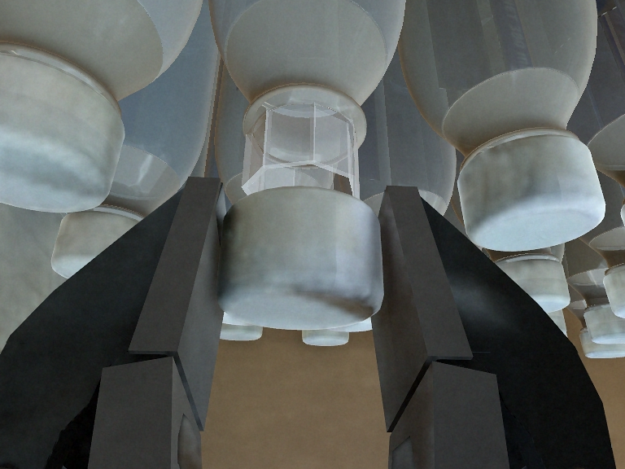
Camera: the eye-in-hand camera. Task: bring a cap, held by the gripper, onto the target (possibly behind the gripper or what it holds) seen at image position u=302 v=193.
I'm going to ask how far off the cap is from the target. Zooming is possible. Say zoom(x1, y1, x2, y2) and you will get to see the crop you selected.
zoom(130, 60, 440, 370)
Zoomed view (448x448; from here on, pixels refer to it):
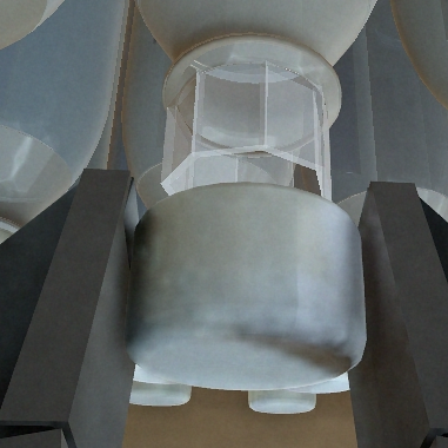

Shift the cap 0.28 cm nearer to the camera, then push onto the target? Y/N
No. That move goes the wrong way. Tilt the cap's tail end 3° further from the camera, pivoting on its leading end. Shift the cap 0.28 cm further from the camera. Then slide it straight on.
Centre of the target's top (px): (248, 192)
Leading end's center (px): (247, 242)
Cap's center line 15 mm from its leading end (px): (245, 342)
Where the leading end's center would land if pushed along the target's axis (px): (249, 183)
